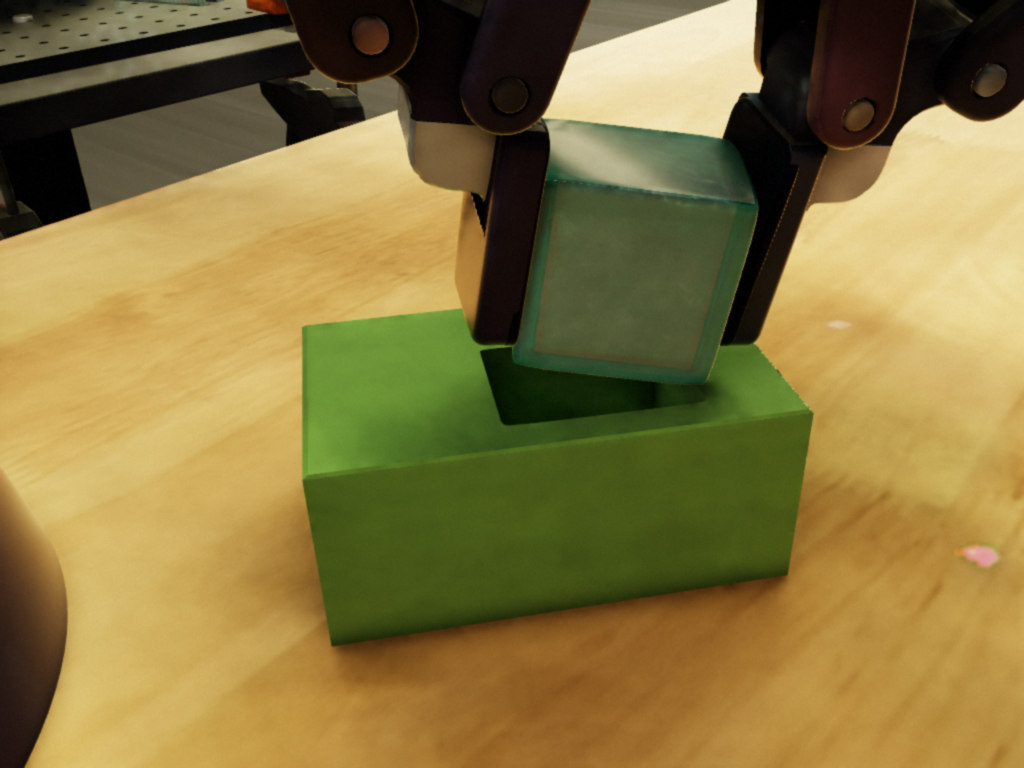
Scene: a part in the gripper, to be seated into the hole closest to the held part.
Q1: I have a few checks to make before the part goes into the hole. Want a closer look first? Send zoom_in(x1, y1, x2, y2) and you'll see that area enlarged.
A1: zoom_in(380, 100, 780, 500)
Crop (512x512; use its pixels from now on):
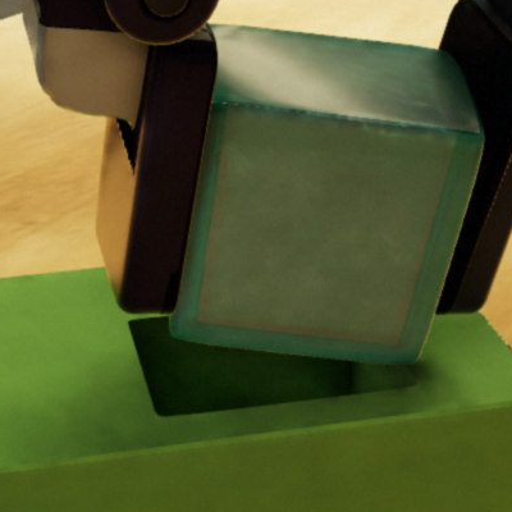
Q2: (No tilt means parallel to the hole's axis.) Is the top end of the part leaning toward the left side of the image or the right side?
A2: Right side
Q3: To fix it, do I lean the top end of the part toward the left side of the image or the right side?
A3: Left side
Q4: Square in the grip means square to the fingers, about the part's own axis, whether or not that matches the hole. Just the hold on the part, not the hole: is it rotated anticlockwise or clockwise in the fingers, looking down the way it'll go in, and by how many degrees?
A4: Clockwise, 11°
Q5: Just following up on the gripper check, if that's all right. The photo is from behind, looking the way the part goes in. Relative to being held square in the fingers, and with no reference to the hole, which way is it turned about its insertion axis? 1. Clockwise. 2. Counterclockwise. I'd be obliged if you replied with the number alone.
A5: 1
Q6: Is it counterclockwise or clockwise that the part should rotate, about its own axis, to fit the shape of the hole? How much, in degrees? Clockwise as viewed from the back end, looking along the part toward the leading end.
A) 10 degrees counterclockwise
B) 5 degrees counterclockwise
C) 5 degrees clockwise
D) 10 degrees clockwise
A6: A
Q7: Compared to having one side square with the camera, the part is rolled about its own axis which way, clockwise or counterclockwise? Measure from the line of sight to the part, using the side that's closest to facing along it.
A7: Counterclockwise
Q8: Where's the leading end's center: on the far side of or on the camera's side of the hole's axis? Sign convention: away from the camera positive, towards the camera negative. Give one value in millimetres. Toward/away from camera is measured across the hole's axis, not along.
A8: 2.1
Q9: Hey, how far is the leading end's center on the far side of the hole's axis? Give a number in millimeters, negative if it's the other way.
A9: 2.1
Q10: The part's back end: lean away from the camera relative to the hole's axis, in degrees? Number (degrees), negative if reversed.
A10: -7
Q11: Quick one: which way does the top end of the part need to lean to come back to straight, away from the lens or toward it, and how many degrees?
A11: Away from the lens, 7°
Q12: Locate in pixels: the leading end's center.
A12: [286, 301]
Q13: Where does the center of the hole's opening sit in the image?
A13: [265, 351]
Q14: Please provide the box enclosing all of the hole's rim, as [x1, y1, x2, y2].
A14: [125, 293, 419, 419]
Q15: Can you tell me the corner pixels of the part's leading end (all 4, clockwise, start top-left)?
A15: [167, 239], [390, 262], [417, 369], [167, 345]
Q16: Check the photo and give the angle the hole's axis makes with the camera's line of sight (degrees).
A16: 59 degrees
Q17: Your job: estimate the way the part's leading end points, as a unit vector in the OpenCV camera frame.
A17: [-0.12, 0.78, 0.62]
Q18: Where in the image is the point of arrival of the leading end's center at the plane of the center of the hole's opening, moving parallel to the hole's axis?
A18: [285, 344]
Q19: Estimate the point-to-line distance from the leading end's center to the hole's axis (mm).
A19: 3.5 mm
